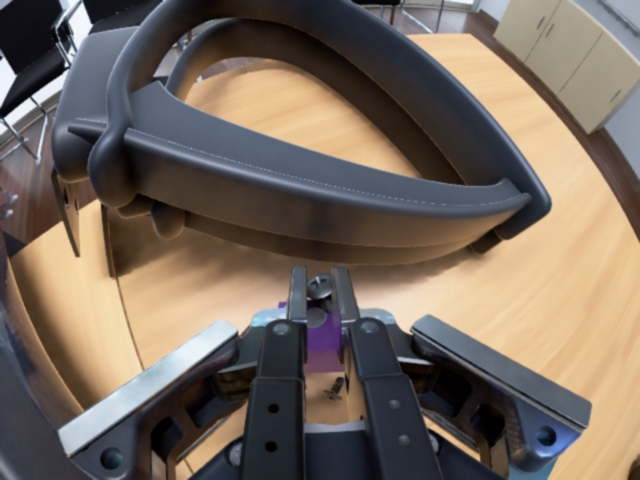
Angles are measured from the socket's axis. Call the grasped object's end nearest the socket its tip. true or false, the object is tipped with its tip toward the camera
true
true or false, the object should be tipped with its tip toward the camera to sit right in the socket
false
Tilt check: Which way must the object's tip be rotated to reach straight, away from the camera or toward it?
The tip must be rotated 7° away from the camera.
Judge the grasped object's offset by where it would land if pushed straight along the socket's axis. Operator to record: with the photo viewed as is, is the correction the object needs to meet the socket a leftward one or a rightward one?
Leftward
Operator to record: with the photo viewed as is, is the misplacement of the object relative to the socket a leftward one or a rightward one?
Rightward
